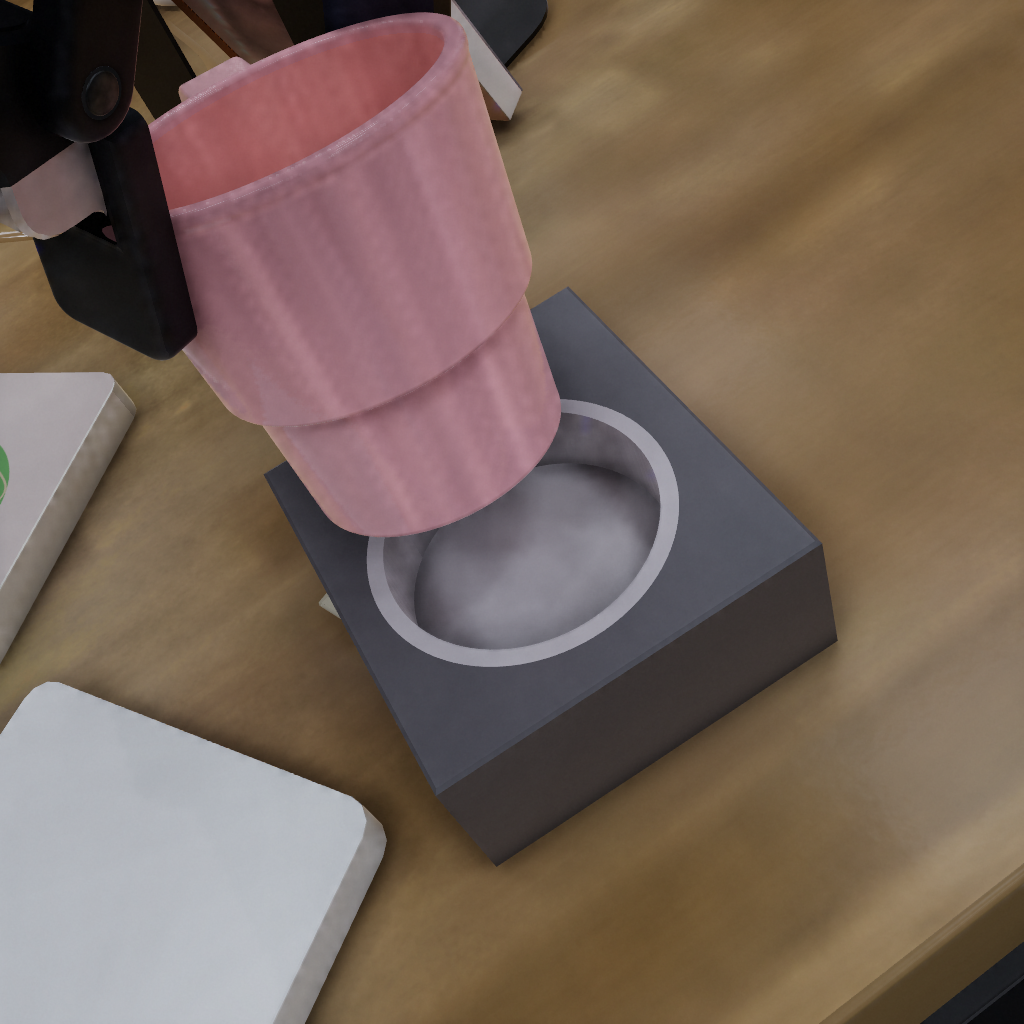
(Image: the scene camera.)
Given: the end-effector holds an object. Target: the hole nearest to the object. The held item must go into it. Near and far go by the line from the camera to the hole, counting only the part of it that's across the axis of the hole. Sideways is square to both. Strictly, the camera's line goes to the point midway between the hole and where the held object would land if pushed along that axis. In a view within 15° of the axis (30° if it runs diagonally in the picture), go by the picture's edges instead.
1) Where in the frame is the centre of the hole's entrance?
[517, 522]

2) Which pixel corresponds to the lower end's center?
[439, 449]

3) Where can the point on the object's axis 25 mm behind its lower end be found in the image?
[382, 336]

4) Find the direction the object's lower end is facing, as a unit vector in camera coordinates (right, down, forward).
[0.35, 0.73, 0.59]

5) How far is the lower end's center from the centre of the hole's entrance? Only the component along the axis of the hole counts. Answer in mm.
11.0 mm

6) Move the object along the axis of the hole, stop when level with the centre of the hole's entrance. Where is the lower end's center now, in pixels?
[459, 486]

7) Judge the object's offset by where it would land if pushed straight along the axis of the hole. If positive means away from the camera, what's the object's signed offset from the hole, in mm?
+14.4 mm

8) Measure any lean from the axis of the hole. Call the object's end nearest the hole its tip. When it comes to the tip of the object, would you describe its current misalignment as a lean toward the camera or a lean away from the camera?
Toward

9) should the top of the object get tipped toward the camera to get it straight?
yes
